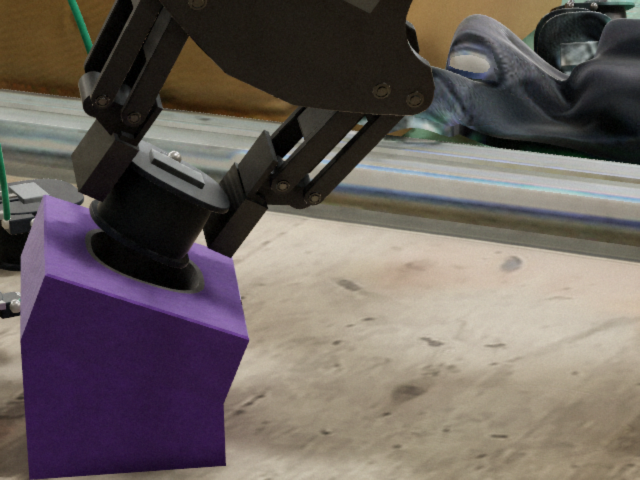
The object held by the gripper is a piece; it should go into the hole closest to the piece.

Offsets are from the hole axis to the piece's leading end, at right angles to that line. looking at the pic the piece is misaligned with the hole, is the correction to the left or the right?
to the right
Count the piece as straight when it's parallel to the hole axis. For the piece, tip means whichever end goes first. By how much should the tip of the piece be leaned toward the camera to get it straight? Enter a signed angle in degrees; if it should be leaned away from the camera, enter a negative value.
-4°
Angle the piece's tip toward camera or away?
away
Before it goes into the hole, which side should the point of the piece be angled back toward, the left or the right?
It should be angled back toward the right.
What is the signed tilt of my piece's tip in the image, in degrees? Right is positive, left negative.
-9°
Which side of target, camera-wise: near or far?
Far.
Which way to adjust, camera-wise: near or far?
Near.
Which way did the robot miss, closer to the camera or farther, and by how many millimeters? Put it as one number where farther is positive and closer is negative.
+1 mm
